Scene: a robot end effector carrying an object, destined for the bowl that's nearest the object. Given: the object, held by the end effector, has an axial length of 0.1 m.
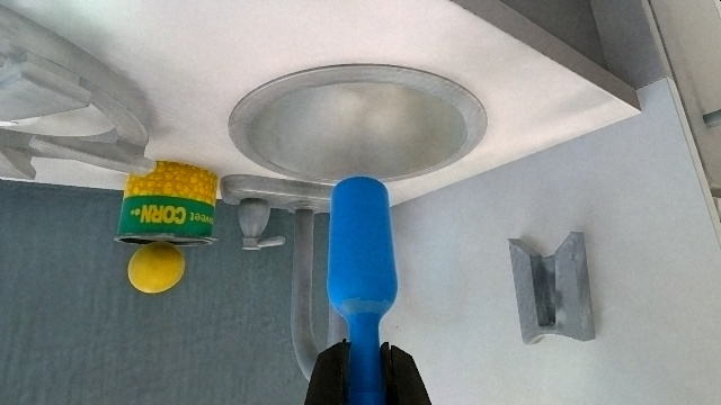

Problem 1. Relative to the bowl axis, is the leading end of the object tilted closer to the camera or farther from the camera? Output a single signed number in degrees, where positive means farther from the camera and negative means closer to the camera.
+22
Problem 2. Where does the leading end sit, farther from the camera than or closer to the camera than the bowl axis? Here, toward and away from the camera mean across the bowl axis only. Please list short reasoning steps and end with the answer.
Leading end at [359, 192], bowl at [358, 149]
Gap along the axis ≈ 39.3 mm
Pushed straight in, it lands at [358, 128]
Its miss has a component of 20.7 px closer to the camera
Scale that way ≈ 0.71 px/mm
Offset = 20.7 / 0.71 = 29.2 mm
So: Closer
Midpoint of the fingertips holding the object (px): [364, 354]
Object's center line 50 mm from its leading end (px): [362, 279]
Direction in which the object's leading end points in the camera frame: [-0.03, -0.81, 0.58]
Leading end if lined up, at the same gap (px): [359, 205]
